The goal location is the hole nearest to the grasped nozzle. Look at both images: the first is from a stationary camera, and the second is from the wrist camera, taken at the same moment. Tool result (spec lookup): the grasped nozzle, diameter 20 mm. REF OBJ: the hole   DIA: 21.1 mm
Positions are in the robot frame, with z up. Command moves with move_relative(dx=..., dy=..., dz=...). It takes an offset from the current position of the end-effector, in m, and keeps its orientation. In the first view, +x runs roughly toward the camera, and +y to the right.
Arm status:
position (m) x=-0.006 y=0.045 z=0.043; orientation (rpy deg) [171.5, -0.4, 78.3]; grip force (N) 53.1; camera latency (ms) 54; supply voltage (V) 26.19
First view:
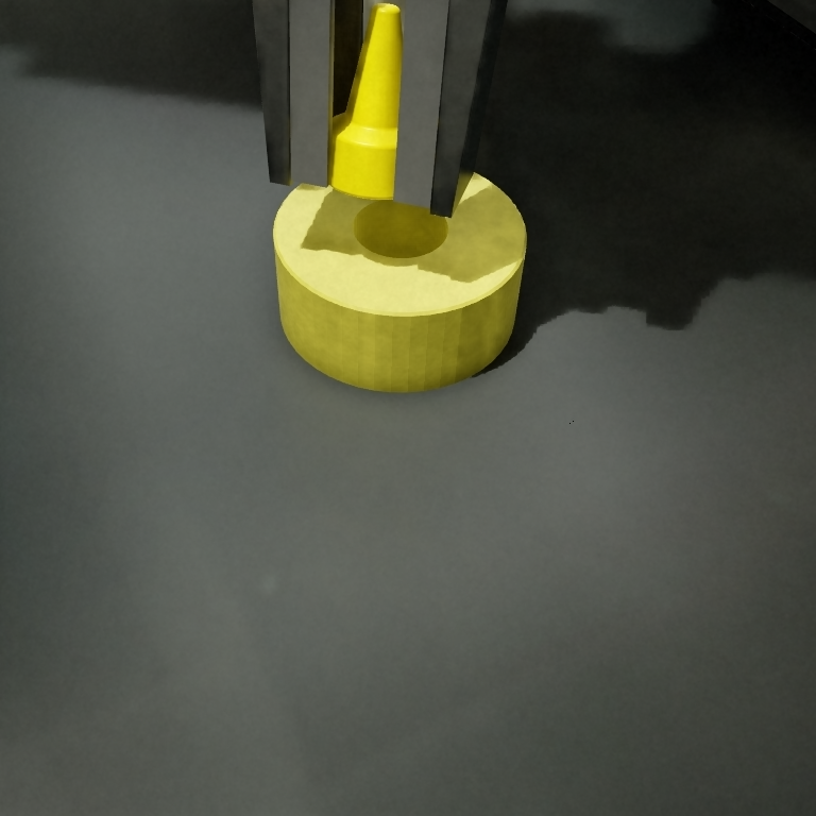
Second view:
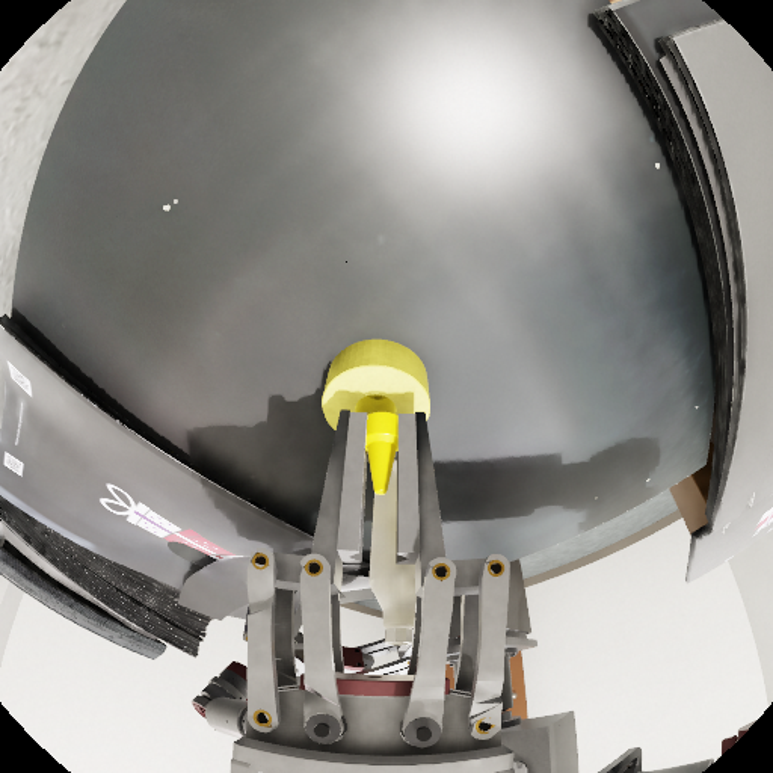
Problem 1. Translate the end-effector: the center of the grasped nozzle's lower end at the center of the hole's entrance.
move_relative(dx=-0.007, dy=0.006, dz=-0.017)
